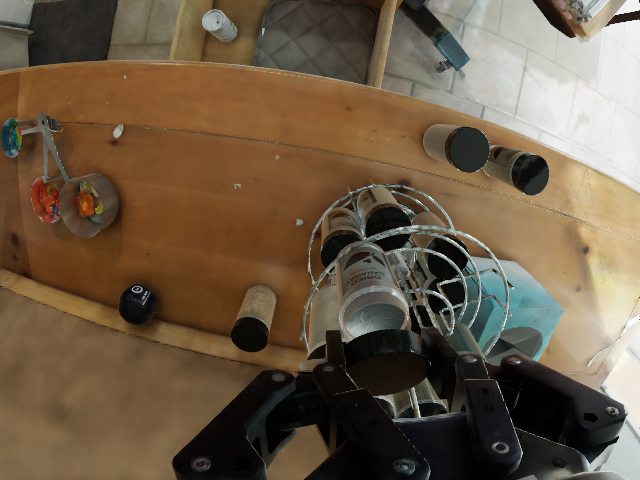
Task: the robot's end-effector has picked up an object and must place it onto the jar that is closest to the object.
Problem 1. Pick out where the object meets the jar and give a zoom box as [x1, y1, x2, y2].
[280, 220, 490, 430]
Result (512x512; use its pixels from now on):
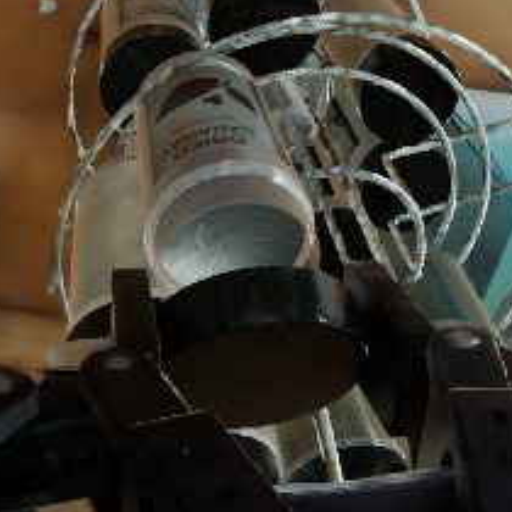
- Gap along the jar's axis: 29.1 mm

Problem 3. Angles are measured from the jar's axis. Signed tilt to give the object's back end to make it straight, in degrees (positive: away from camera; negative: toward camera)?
-16°

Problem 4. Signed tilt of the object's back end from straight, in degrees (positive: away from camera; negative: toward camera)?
+16°
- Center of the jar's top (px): (238, 269)
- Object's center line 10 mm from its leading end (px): (257, 371)

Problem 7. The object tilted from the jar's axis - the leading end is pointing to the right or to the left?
Right

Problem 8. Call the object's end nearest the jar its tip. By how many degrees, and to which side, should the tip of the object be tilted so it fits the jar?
3° to the left
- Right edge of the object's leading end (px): (357, 307)
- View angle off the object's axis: 59°
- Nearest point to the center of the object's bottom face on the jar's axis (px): (257, 353)
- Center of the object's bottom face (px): (250, 329)
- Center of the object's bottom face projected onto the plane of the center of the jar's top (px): (232, 246)
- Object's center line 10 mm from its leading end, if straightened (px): (258, 362)

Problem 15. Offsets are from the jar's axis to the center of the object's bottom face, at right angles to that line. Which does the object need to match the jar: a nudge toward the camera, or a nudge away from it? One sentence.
It needs a nudge away from the camera.

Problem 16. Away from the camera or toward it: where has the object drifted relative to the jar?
Toward it
